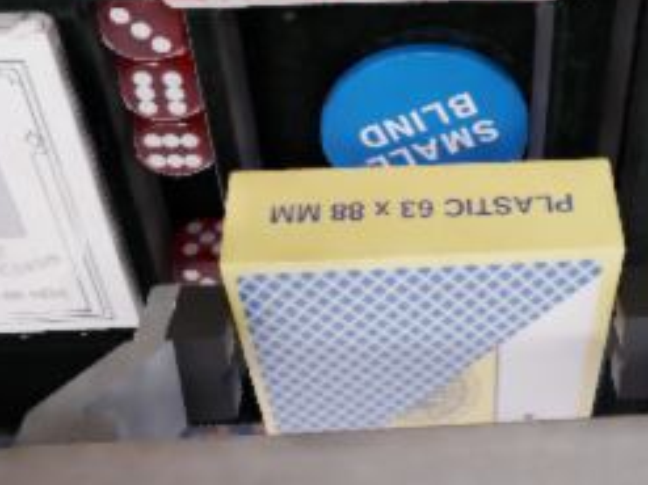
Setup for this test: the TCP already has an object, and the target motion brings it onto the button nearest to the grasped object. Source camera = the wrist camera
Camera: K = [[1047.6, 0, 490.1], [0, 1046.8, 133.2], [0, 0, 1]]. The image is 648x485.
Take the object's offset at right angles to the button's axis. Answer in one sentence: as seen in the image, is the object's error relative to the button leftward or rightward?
Its error is leftward.
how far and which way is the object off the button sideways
1.2 mm left
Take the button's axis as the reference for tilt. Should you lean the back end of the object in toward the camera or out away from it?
toward
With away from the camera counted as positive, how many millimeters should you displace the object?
-4.1 mm
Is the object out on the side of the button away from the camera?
Yes
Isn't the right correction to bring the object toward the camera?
Yes
